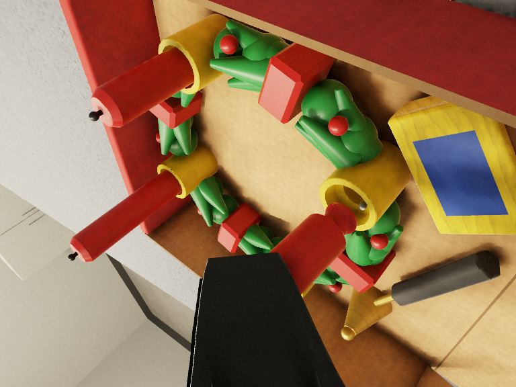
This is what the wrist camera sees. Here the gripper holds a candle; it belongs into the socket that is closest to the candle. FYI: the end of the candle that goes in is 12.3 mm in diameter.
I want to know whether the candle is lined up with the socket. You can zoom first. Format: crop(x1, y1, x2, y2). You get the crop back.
crop(280, 140, 450, 310)
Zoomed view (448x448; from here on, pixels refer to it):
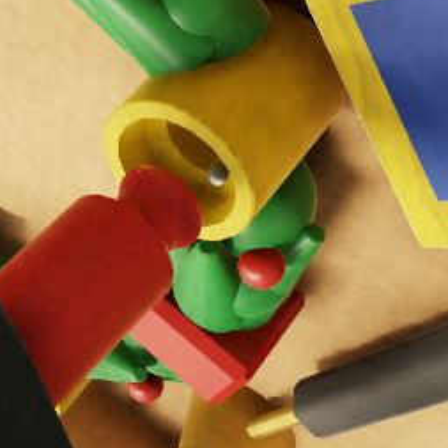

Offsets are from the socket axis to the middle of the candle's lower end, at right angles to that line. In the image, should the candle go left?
Yes

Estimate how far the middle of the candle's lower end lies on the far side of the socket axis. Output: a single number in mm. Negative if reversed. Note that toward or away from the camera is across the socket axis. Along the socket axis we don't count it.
-6

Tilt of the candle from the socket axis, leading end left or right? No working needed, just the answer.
Right

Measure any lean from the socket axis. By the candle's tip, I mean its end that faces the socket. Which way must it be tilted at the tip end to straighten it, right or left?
left

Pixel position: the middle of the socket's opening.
(174, 173)

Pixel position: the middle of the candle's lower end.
(167, 200)

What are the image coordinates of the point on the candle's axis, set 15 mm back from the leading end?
(96, 270)

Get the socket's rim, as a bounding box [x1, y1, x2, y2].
[118, 118, 234, 225]

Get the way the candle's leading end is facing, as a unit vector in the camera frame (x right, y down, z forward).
[0.69, -0.55, 0.47]

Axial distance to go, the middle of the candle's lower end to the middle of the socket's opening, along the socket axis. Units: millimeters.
9 mm

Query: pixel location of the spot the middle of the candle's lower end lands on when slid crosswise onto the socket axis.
(139, 212)

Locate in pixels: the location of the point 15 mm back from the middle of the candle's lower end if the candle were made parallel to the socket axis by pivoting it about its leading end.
(102, 273)

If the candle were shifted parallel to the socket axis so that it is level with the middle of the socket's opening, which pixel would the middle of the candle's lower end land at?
(203, 160)
